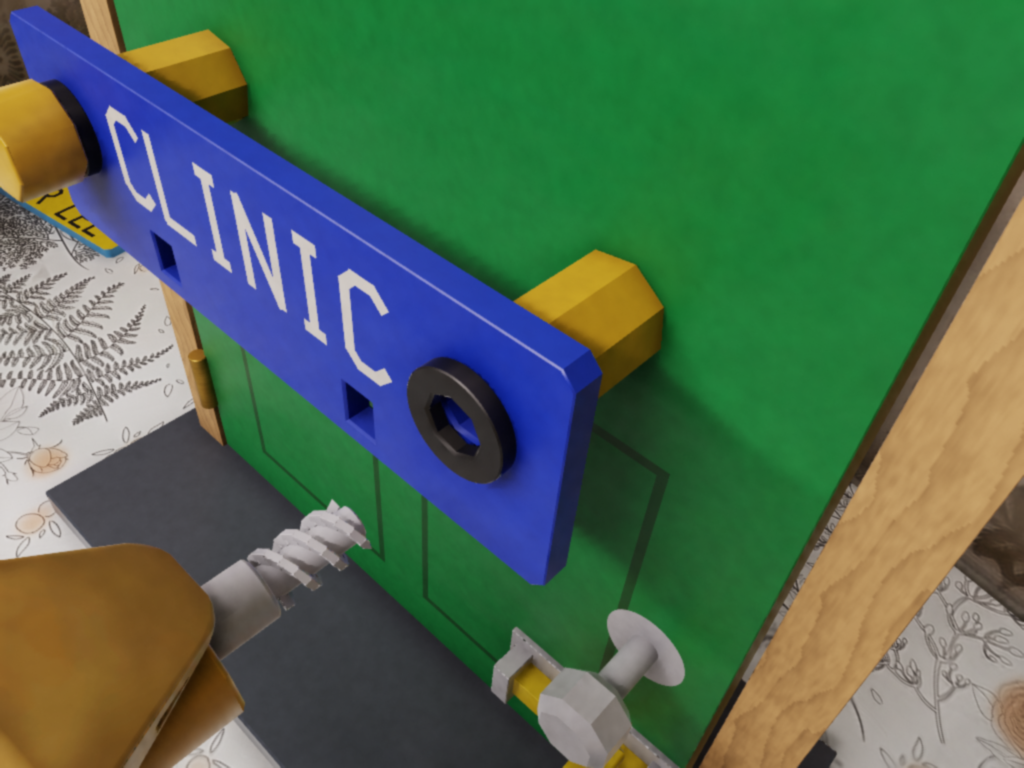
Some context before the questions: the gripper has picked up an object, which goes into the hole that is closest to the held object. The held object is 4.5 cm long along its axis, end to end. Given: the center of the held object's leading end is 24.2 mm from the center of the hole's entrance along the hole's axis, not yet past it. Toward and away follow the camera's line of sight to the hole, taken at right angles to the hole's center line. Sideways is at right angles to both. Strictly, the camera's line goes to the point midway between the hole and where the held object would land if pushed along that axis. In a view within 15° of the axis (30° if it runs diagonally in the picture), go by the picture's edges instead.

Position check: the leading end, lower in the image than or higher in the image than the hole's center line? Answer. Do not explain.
lower
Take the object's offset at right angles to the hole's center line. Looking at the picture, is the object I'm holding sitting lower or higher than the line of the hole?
lower
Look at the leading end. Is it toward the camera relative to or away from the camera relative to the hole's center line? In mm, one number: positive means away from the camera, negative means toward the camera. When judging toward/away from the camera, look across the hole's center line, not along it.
-0.2
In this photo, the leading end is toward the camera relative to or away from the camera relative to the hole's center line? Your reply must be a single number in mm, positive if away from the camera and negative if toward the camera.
-0.2
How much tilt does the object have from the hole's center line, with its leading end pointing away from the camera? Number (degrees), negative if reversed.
-5
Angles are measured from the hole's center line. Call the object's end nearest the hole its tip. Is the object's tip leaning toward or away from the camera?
It's leaning toward the camera.
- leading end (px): (355, 520)
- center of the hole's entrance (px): (452, 427)
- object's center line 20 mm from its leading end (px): (245, 598)
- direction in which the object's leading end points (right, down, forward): [0.72, -0.49, 0.48]
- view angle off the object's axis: 75 degrees
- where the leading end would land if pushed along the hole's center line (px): (463, 442)
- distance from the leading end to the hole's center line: 3.3 mm
